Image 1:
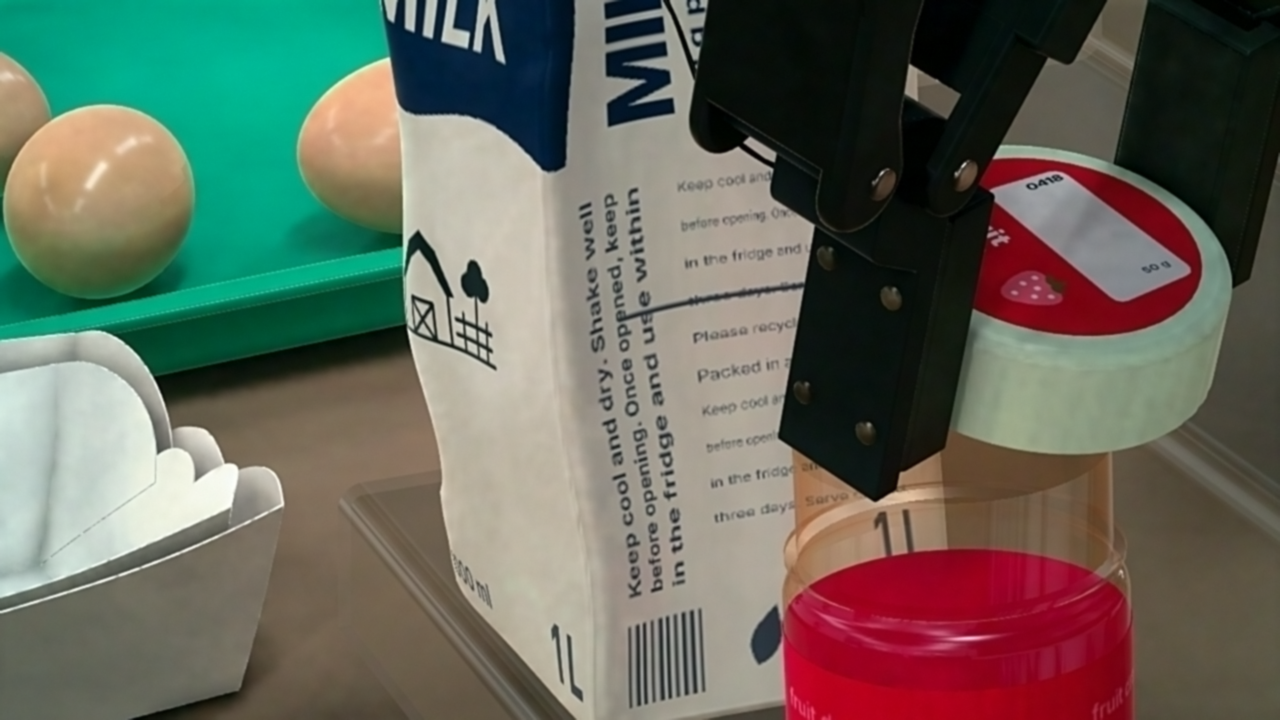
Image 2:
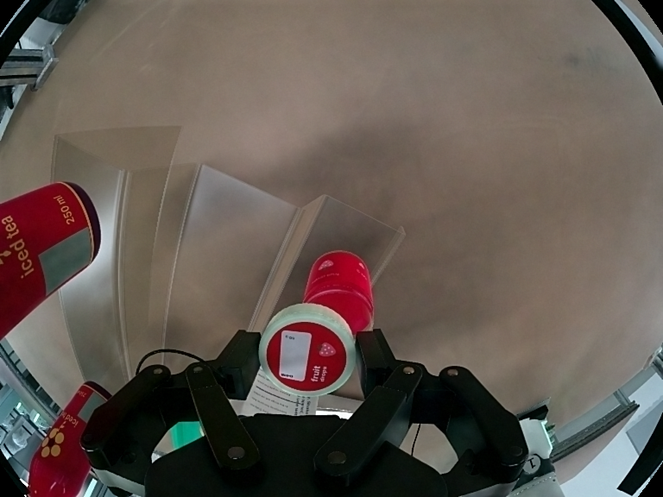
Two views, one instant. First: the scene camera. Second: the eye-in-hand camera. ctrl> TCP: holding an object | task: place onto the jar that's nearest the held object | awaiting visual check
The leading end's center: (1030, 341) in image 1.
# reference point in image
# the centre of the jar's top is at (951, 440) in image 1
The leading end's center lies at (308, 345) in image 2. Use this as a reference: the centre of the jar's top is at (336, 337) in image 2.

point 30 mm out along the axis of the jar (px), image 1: (943, 250)
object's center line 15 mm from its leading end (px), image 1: (1047, 260)
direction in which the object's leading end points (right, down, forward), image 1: [-0.13, 0.80, 0.59]
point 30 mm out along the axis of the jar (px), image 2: (334, 372)
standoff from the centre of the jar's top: 10.9 mm
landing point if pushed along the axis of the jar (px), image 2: (310, 334)
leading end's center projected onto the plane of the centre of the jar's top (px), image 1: (1032, 409)
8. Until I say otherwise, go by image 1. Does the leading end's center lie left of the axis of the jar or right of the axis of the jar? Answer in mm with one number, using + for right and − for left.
12.2
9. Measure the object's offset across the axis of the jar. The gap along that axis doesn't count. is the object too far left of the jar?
no
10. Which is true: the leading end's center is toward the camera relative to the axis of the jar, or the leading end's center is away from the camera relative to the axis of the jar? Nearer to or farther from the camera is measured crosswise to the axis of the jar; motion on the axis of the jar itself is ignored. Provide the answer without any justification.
away
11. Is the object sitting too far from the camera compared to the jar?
Yes
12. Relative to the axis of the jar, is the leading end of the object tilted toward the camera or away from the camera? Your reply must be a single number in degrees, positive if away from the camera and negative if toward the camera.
15
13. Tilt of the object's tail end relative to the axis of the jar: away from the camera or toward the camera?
toward
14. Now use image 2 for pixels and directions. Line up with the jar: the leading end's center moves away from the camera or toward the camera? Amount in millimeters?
away, 0.4 mm
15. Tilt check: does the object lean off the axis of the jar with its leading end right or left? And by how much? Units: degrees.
left, 2 degrees
